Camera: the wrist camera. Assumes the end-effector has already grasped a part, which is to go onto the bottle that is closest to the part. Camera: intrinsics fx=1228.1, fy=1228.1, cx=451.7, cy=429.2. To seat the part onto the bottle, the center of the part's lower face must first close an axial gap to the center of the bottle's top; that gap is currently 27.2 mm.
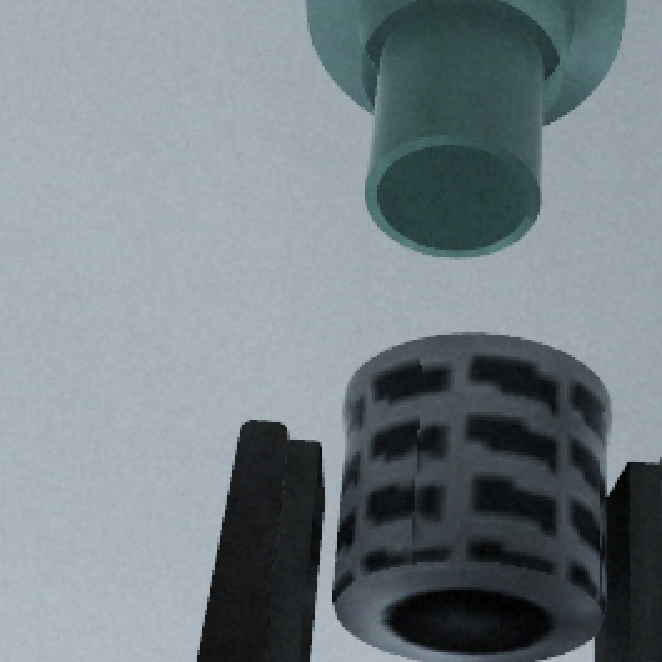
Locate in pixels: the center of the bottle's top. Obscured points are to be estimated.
(452, 200)

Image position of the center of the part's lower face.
(477, 411)

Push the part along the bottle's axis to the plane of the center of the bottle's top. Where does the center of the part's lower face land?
(486, 212)

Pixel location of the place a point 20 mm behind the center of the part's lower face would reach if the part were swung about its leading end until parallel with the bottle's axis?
(468, 589)

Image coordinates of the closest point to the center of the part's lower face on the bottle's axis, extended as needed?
(439, 400)

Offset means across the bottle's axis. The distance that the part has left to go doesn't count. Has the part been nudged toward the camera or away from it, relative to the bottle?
Away from it

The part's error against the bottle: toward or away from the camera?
Away

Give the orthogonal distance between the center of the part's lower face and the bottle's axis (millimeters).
4 mm
